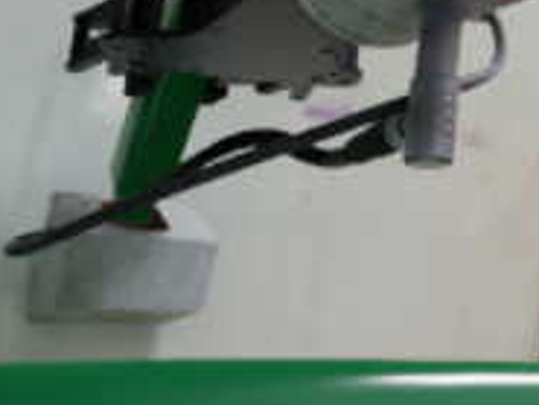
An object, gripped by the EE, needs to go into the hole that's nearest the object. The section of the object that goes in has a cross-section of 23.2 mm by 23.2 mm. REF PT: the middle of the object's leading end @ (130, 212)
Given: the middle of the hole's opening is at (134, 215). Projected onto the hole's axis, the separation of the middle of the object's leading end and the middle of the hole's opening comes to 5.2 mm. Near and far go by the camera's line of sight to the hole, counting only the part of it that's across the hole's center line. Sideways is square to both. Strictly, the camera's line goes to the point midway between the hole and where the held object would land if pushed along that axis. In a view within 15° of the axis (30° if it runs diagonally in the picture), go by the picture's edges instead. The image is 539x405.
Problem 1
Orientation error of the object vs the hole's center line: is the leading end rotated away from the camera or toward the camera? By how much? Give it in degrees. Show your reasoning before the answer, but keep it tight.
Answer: If it were straight, the object would be seen about 70° from end-on
It's seen about 57° from end-on
Its back end leans 70 - 57 = 13° toward the camera, so its leading end points away from the camera
Final answer: 13 deg away
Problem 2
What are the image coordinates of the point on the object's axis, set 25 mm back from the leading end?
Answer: (147, 155)
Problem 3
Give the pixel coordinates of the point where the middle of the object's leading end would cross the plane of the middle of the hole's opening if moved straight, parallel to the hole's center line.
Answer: (127, 224)
